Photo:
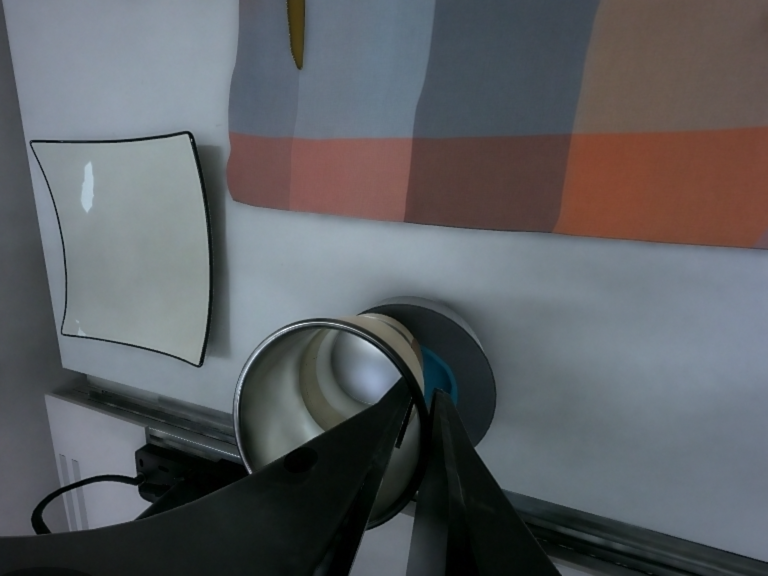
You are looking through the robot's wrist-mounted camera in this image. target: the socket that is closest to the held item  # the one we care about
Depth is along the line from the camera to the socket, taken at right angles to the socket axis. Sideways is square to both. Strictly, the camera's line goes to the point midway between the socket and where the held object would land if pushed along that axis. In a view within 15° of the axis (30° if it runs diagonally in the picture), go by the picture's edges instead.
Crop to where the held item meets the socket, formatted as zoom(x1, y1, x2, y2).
zoom(230, 170, 590, 530)
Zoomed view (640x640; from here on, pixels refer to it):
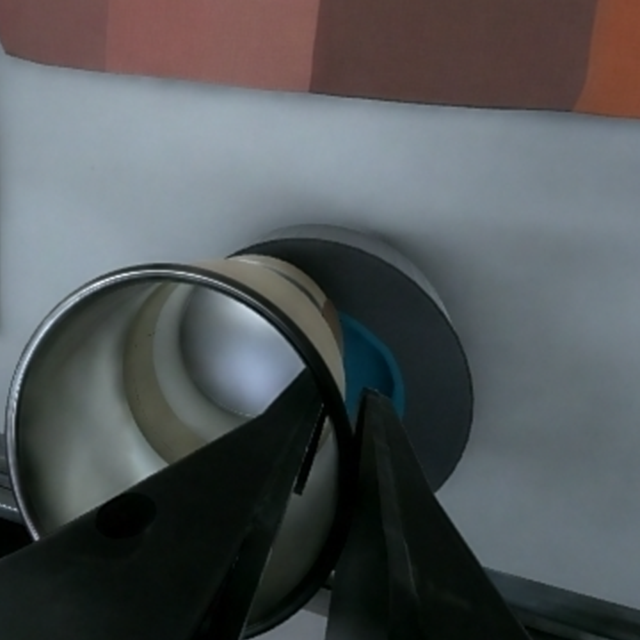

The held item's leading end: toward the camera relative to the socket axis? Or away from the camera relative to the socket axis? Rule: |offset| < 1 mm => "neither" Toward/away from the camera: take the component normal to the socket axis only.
Toward

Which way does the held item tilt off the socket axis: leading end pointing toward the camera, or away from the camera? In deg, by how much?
Away, 8 degrees

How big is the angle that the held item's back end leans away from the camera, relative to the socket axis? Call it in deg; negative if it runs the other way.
-8
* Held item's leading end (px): [256, 337]
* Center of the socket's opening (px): [305, 389]
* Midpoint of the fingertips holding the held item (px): [351, 376]
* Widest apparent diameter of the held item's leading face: 164 px
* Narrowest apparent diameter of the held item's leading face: 152 px
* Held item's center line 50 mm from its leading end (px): [213, 390]
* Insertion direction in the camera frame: [0.24, -0.13, 0.96]
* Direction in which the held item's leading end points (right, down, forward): [0.20, 0.01, 0.98]
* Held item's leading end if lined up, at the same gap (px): [303, 397]
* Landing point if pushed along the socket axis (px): [259, 331]
